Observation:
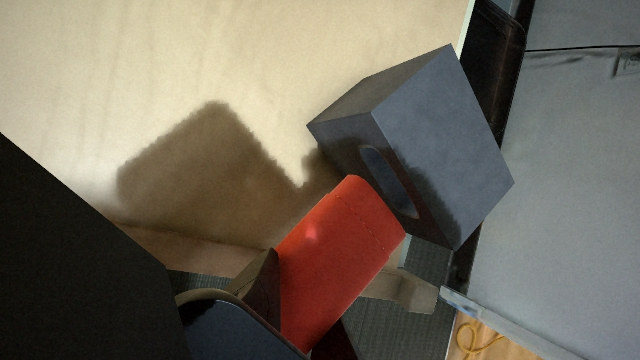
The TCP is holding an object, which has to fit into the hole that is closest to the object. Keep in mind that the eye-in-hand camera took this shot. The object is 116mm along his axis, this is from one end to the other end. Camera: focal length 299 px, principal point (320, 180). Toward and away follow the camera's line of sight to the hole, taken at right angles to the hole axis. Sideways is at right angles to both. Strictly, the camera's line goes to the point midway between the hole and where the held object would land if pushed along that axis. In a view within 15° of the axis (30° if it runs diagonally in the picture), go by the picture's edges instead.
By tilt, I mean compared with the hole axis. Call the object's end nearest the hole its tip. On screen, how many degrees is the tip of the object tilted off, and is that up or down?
3°, up

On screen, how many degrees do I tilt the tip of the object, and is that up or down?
3°, down

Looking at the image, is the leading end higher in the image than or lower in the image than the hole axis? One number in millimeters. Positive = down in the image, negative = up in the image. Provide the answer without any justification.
4.2

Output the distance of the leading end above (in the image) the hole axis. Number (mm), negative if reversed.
-4.2
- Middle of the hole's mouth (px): (388, 182)
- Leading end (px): (377, 205)
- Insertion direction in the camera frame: [0.72, -0.64, 0.26]
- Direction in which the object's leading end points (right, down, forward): [0.69, -0.68, 0.26]
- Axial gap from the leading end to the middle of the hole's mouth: 12.8 mm
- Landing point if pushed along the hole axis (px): (395, 188)
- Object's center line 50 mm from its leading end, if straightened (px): (298, 284)
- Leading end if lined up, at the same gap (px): (370, 200)
